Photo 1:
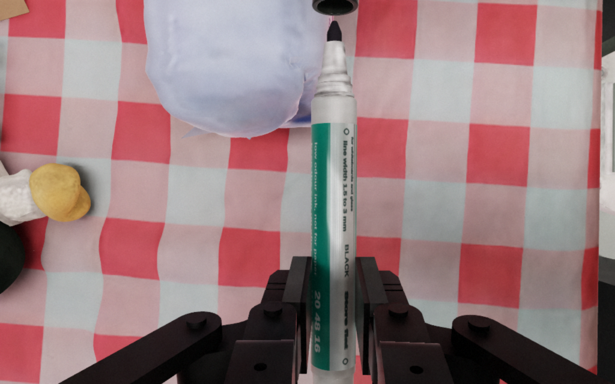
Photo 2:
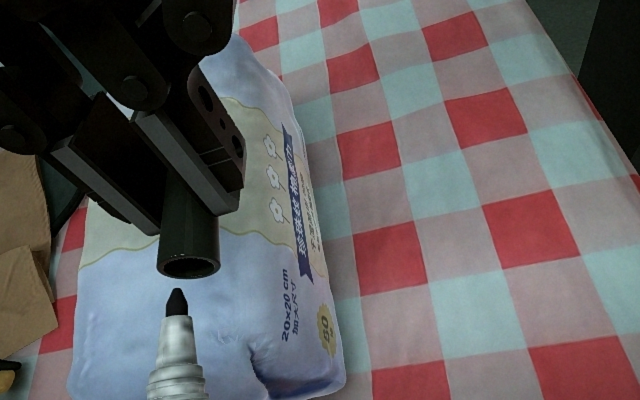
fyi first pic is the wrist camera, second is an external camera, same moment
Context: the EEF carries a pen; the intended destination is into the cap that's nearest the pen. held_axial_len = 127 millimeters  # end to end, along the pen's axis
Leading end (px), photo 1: (334, 21)
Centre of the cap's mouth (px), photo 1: (335, 6)
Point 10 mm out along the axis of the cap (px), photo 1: (334, 35)
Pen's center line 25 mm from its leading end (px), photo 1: (334, 94)
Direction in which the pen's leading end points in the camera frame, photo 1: [0.00, -1.00, -0.04]
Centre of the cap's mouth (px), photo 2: (189, 268)
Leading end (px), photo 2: (176, 288)
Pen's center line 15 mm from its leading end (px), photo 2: (176, 351)
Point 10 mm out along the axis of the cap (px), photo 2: (188, 305)
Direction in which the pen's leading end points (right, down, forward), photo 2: [-0.16, -0.86, 0.48]
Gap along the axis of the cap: 7 mm
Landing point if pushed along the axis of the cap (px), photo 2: (178, 262)
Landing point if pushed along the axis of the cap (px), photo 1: (334, 1)
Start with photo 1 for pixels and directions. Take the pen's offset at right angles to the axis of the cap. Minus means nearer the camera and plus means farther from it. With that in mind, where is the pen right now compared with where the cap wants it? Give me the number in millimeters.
-5 mm
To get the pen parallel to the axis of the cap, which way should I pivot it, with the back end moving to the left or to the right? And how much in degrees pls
Left, 1 degree
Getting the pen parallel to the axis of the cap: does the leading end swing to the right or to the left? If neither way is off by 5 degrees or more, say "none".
none
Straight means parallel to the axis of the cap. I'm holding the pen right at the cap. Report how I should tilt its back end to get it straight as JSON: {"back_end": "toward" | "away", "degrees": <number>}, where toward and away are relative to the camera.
{"back_end": "toward", "degrees": 2}
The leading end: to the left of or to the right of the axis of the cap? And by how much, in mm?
0 mm
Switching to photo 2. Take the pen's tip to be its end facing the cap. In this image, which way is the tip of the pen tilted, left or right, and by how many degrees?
Left, 2 degrees
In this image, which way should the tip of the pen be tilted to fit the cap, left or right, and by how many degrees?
Right, 2 degrees
